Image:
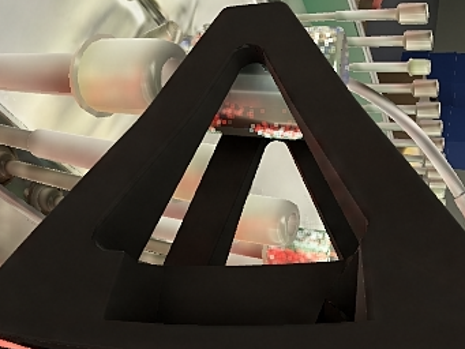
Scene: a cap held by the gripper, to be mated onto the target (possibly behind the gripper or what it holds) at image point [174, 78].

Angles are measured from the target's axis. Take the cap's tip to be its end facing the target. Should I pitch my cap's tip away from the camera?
Yes.

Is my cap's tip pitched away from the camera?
No.

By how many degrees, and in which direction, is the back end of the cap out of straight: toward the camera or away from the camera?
13°, away from the camera

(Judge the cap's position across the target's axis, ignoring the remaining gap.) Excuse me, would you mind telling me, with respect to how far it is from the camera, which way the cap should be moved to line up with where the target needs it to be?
Farther from the camera

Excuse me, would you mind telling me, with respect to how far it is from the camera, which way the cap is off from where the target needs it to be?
Too near the camera
